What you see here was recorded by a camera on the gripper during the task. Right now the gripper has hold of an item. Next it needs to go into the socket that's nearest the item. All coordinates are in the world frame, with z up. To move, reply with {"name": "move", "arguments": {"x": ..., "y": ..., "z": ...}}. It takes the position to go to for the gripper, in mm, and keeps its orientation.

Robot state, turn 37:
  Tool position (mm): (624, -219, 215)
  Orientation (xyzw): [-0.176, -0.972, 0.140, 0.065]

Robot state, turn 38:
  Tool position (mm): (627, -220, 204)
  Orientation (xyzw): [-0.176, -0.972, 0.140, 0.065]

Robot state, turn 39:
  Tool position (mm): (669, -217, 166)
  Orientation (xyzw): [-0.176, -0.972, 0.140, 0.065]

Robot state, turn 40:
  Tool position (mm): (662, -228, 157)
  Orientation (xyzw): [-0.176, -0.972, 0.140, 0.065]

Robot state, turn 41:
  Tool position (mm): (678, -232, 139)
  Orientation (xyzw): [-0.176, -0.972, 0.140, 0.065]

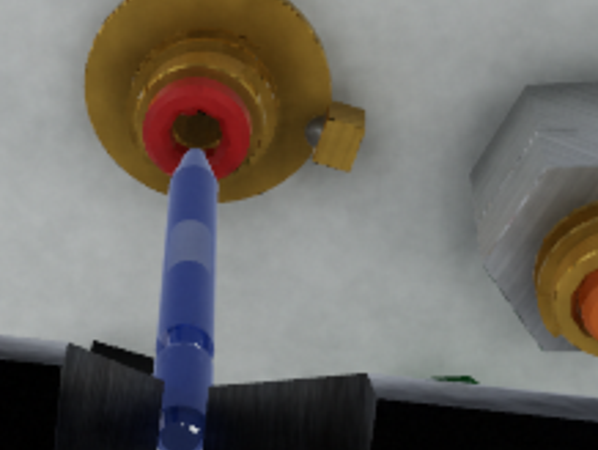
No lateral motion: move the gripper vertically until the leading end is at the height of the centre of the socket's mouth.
{"name": "move", "arguments": {"x": 678, "y": -232, "z": 137}}

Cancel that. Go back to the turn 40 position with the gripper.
{"name": "move", "arguments": {"x": 662, "y": -228, "z": 157}}

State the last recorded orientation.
[-0.176, -0.972, 0.140, 0.065]

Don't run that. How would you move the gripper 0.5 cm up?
{"name": "move", "arguments": {"x": 678, "y": -232, "z": 144}}
